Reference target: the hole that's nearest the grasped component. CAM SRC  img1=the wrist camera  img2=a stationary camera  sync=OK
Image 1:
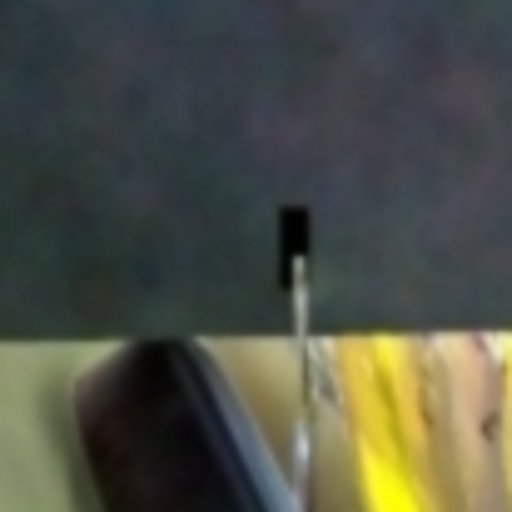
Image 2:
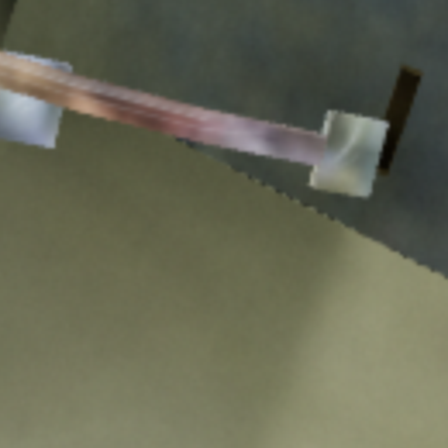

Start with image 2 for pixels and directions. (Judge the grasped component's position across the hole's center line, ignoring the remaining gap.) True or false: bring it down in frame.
False
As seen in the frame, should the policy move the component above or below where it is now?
Above
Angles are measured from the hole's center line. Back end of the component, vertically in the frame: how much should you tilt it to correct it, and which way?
4.4°, up
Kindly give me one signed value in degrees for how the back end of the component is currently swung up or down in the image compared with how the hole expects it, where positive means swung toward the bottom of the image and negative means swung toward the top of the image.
+4.4°
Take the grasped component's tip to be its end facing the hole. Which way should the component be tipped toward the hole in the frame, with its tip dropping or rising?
dropping
